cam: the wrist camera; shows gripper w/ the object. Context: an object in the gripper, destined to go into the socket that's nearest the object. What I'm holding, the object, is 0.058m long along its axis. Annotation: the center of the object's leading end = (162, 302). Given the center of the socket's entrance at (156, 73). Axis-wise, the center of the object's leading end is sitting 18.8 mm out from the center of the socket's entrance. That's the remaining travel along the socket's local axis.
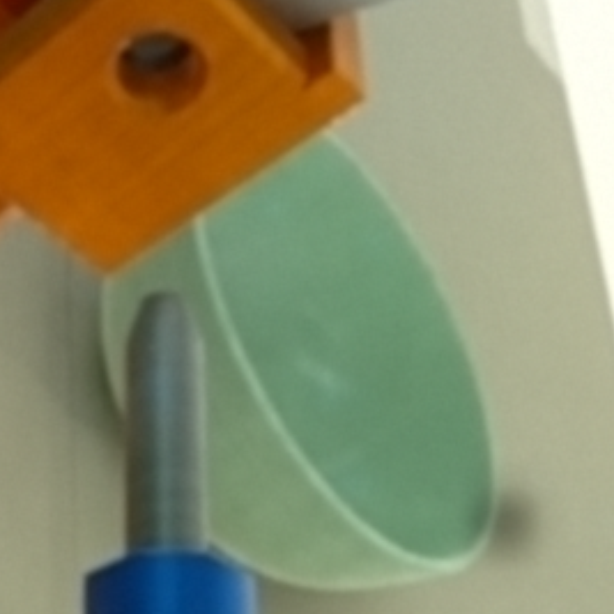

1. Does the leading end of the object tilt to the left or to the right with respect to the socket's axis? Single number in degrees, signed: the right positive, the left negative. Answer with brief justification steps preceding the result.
Leading end at (162, 302)
20 mm back along its center line: (165, 533)
If it were straight, that would be at (166, 518)
The difference has a component of 1.2 px to the left
At about 13.85 px/mm, that's 1.2 / 13.85 = 0.1 mm
Its tail end leans asin(0.1 / 20) = 0° that way
Final answer: 0
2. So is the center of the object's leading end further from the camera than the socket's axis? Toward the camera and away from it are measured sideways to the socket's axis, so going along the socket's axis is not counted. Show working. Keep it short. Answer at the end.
Leading end at (162, 302), socket at (156, 73)
Gap along the axis ≈ 18.8 mm
Pushed straight in, it lands at (159, 126)
Its miss has a component of 53.5 px further from the camera
Scale that way ≈ 10.03 px/mm
Offset = 53.5 / 10.03 = 5.3 mm
Final answer: yes
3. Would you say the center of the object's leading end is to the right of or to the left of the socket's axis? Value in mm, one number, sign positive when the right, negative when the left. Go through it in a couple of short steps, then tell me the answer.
Leading end at (162, 302), socket at (156, 73)
Gap along the axis ≈ 18.8 mm
Pushed straight in, it lands at (159, 126)
Its miss has a component of 1.9 px to the right
Scale that way ≈ 12.39 px/mm
Offset = 1.9 / 12.39 = 0.2 mm
Final answer: 0.2
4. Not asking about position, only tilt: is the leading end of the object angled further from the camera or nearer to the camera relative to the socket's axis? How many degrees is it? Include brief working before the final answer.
If it were straight, the object would be seen about 48° from end-on
It's seen about 54° from end-on
Its tail end leans 54 - 48 = 6° further from the camera, so its leading end points nearer to the camera
Final answer: 6 degrees nearer
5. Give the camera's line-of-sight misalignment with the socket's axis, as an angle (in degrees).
41
